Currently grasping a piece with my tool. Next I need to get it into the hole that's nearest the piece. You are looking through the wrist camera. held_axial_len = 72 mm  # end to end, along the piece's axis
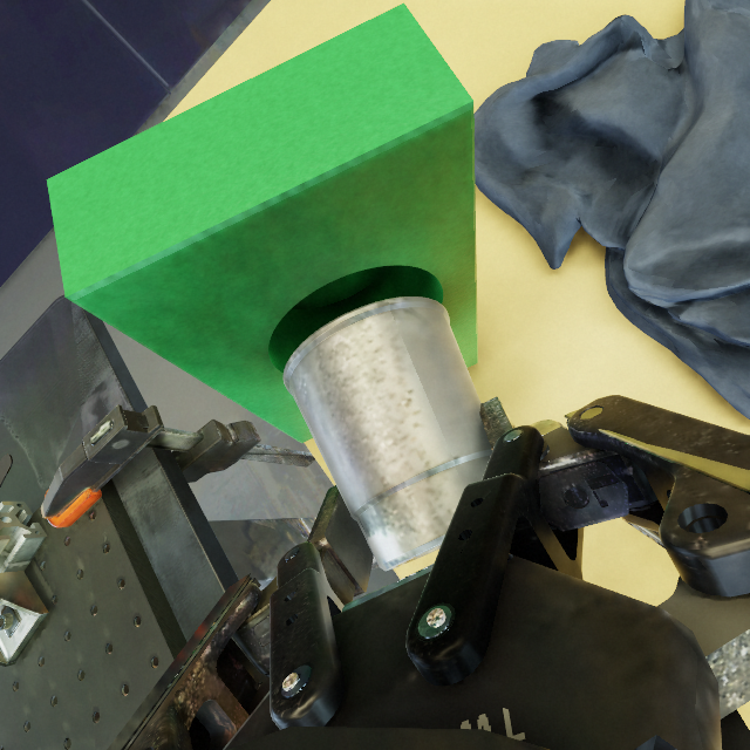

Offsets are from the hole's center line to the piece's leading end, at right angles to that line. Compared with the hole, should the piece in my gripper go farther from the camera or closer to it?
It should go closer to the camera.
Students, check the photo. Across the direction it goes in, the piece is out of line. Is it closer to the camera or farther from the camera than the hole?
Farther
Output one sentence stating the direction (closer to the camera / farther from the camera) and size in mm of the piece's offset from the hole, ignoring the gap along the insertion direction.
The piece is 4.7 mm farther from the camera.
